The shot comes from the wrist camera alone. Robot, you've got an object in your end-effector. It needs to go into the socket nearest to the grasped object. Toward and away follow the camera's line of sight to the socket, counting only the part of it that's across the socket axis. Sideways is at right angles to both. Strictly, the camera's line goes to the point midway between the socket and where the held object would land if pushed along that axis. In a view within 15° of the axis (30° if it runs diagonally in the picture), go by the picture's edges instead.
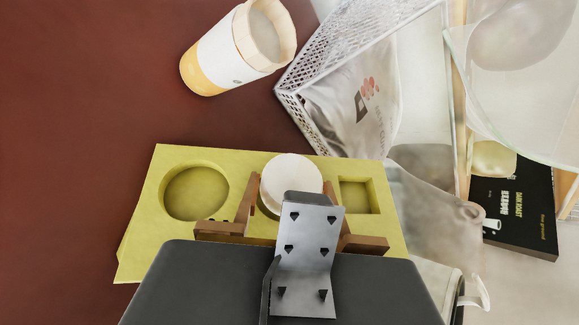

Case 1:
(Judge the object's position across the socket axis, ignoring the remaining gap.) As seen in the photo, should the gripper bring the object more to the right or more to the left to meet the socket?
It should bring it more to the left.

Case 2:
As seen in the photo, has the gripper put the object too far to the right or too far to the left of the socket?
It has put it too far to the right.
